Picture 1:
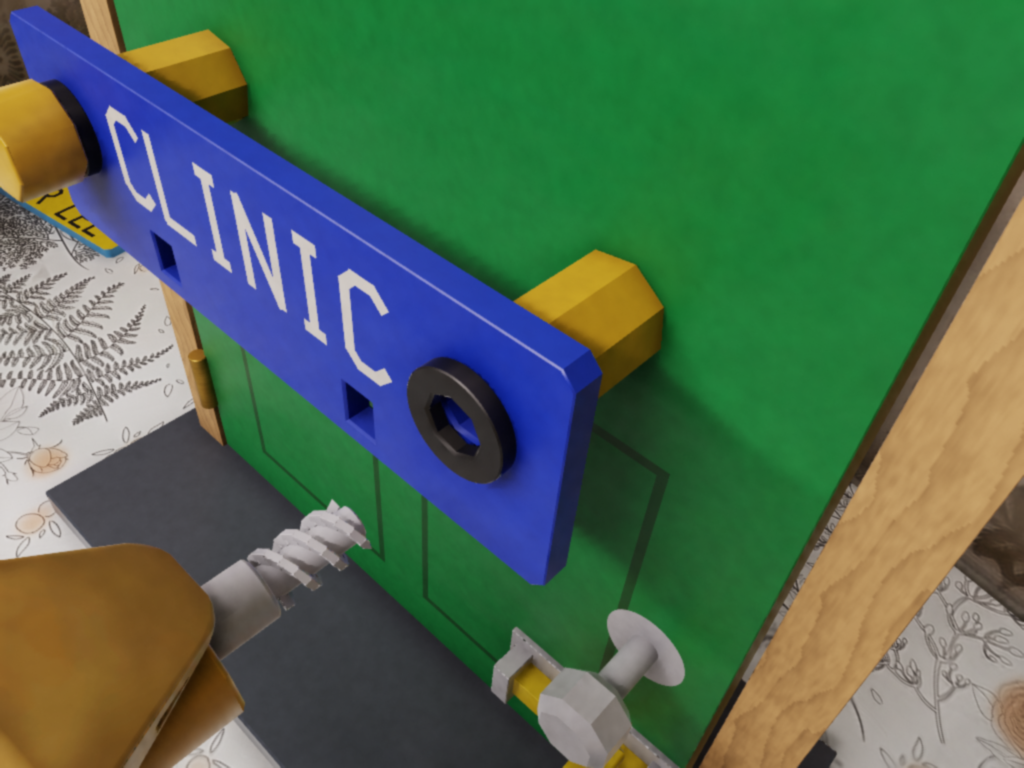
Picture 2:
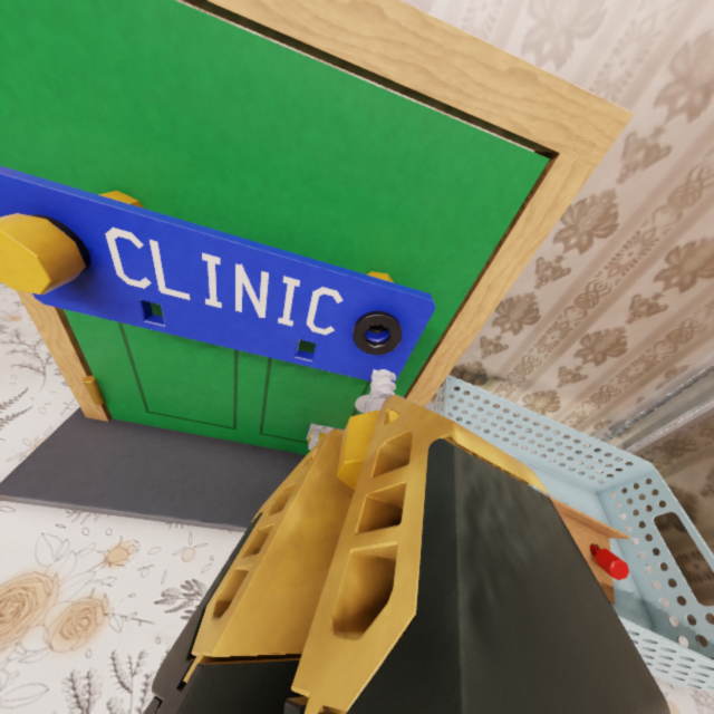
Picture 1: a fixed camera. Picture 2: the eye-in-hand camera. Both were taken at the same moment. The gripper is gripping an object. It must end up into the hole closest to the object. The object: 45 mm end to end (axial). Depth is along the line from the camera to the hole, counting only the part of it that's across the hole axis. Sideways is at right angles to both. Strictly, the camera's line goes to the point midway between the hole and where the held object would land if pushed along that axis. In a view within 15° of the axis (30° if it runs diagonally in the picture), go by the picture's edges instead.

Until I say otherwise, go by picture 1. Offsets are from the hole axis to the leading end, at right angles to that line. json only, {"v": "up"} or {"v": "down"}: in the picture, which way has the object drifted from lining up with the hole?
{"v": "down"}
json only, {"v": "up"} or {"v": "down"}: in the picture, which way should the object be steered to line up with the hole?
{"v": "up"}
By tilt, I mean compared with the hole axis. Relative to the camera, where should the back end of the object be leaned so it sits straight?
Toward the camera
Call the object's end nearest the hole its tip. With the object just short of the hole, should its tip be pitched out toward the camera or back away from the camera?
Back away from the camera
